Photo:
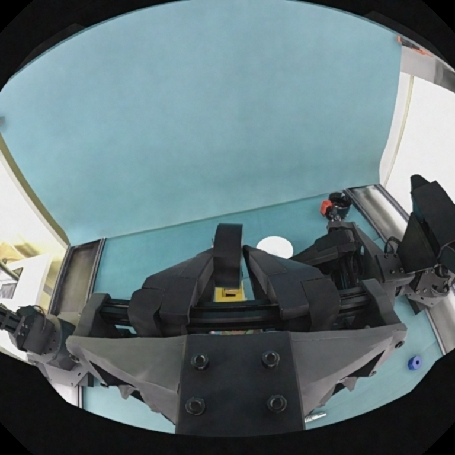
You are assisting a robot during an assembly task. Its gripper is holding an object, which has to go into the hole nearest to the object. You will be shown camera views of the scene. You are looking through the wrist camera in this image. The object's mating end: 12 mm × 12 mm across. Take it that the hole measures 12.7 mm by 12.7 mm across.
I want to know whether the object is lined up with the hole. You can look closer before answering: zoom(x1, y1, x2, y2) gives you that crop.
zoom(180, 230, 280, 330)
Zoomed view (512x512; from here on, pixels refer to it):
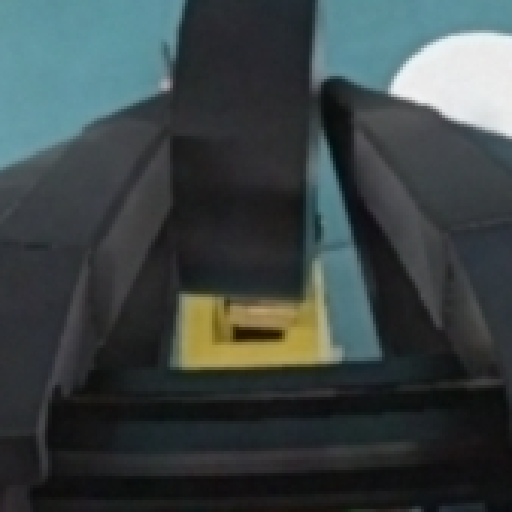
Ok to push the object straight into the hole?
Not yet. Tilt the object's back end 5.3° to the left and 3.4° nearer to the camera, pivoting on its lower end. Roll it 4.8° anticlockwise, as seen from its back end. Move the object 3.4 mm to the left and 2.4 mm further from the camera. Then slide it straight in.
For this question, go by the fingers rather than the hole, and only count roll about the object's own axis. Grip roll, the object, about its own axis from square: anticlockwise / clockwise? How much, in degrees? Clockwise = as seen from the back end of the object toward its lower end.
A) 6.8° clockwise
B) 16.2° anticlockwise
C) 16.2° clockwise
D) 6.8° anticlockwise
A
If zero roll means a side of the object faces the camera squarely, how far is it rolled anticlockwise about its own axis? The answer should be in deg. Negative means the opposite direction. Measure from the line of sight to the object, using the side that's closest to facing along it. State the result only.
-8.6
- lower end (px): x=267, y=305
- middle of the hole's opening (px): x=250, y=310
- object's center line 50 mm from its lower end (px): x=256, y=135
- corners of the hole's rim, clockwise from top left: x=217, y=281, x=284, y=279, x=284, y=340, x=215, y=342
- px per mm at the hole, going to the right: 5.2
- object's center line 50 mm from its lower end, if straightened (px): x=230, y=157
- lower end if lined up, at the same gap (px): x=246, y=298
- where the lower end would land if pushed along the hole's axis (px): x=270, y=316
